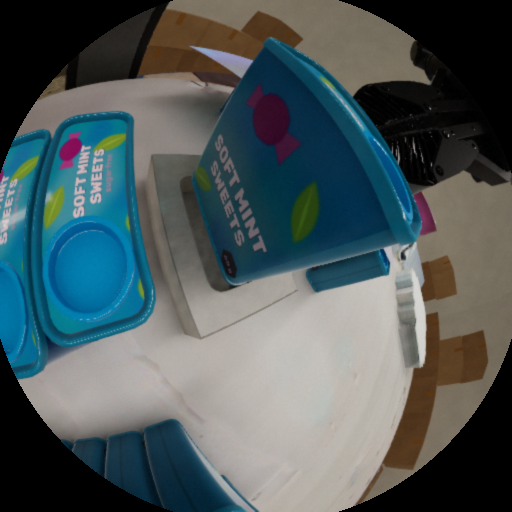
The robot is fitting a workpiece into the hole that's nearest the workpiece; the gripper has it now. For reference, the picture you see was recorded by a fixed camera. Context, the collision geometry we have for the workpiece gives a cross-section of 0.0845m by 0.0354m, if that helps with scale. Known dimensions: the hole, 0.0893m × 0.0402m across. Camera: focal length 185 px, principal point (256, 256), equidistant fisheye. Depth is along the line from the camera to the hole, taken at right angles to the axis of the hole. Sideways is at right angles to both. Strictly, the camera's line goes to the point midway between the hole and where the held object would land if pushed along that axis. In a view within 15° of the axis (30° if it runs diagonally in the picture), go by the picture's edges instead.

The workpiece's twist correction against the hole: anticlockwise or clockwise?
The twist correction is clockwise.
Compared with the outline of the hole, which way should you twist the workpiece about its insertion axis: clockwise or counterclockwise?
Twist it clockwise.
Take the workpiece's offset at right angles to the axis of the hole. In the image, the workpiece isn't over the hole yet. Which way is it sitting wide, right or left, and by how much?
Right, 3.5 mm
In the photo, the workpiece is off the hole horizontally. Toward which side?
The right side
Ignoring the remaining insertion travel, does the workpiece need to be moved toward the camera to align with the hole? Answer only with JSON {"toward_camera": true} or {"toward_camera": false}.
{"toward_camera": true}
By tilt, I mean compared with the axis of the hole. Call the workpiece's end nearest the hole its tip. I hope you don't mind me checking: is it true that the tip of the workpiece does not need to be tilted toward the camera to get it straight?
No
